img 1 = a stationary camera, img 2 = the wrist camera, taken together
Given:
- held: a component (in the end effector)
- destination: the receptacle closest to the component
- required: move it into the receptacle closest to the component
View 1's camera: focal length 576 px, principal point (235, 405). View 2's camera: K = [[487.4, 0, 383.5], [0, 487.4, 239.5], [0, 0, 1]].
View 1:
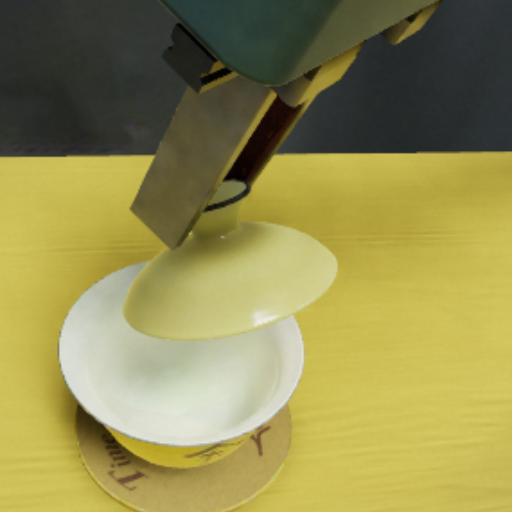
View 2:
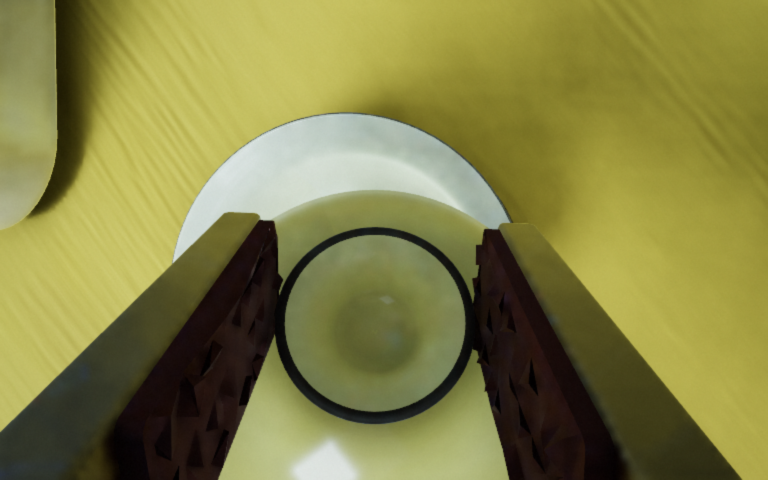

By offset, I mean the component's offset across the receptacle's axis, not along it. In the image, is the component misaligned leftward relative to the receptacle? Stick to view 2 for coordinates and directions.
No
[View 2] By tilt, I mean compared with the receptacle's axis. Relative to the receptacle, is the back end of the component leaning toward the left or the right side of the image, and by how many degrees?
Toward the right side, 8 degrees
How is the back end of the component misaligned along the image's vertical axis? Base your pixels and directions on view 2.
Tilted up
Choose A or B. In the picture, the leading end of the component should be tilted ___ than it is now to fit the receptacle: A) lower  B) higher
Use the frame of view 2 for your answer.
B
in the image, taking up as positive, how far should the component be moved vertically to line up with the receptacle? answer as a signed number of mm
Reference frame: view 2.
+9.8 mm
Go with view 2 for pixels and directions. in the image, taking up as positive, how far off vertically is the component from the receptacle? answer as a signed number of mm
-9.8 mm
